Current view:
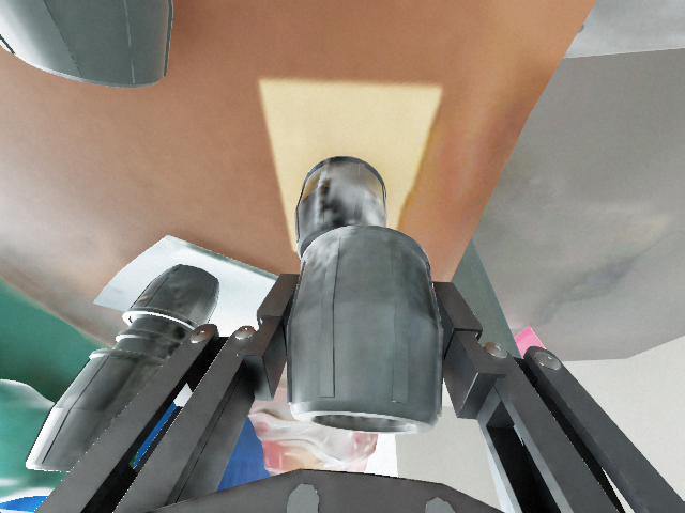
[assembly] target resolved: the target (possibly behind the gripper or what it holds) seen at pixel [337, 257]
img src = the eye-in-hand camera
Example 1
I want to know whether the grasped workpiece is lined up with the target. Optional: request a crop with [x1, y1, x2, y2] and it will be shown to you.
[270, 190, 590, 510]
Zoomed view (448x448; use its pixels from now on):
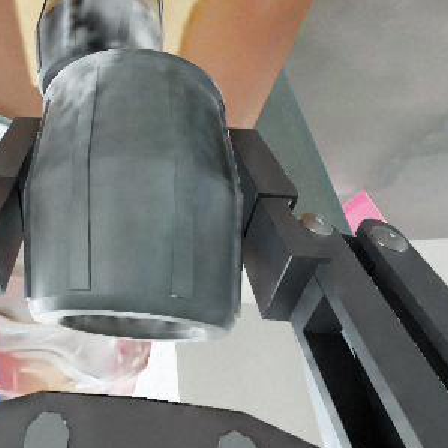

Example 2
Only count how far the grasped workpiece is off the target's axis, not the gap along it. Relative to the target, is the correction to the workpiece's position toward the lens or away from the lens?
Away from the lens

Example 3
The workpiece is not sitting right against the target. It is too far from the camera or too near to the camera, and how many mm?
Too near to the camera, by 4.2 mm.

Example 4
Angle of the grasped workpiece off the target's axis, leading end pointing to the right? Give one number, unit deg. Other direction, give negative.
0.7

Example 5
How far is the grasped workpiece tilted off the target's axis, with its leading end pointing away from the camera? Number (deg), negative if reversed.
0.0
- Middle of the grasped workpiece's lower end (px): [131, 115]
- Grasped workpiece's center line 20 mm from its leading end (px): [130, 185]
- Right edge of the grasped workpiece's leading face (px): [220, 121]
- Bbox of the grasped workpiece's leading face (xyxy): [44, 47, 224, 161]
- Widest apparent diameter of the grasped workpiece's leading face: 179 px
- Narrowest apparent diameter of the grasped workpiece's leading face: 114 px
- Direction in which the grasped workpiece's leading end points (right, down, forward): [0.07, -0.73, 0.68]
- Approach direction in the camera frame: [0.06, -0.73, 0.68]
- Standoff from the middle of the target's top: 11.0 mm
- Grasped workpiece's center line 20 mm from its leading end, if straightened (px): [131, 185]
